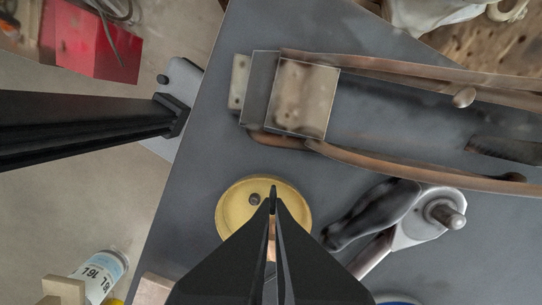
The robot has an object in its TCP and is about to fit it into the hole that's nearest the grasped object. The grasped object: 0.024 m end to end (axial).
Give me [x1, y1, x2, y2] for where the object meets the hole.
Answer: [220, 160, 320, 260]
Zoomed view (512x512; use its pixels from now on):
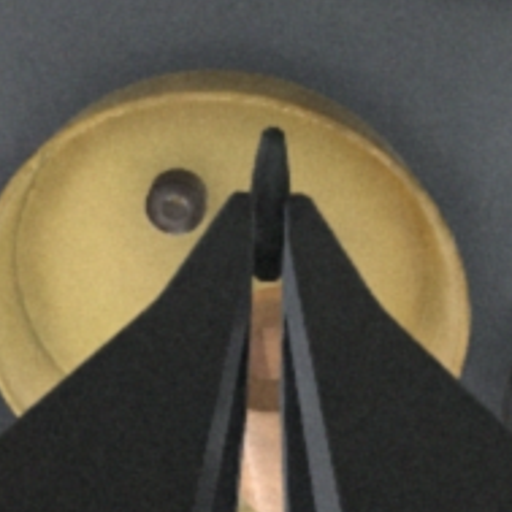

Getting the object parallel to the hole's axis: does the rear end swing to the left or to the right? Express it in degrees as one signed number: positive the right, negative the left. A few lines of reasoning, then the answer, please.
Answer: Leading end at x=267, y=270
20 mm back along its center line: x=271, y=156
If it were straight, that would be at x=248, y=159
The difference has a component of 22.6 px to the right
At about 7.97 px/mm, that's 22.6 / 7.97 = 2.8 mm
Its rear end leans asin(2.8 / 20) = 8° that way, so its leading end points to the left
Answer: -8

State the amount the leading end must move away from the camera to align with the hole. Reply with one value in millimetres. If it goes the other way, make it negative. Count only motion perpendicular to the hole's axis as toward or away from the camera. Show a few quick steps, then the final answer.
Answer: Leading end at x=267, y=270, hole at x=273, y=352
Gap along the axis ≈ 13.1 mm
Pushed straight in, it lands at x=277, y=333
Its miss has a component of 17.5 px further from the camera
Scale that way ≈ 6.11 px/mm
Offset = 17.5 / 6.11 = 2.9 mm
Answer: -2.9

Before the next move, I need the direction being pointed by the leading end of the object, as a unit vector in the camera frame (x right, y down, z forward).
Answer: [-0.02, 0.89, 0.46]

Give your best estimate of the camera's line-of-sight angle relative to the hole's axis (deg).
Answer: 37

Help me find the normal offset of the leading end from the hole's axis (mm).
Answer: 3.1
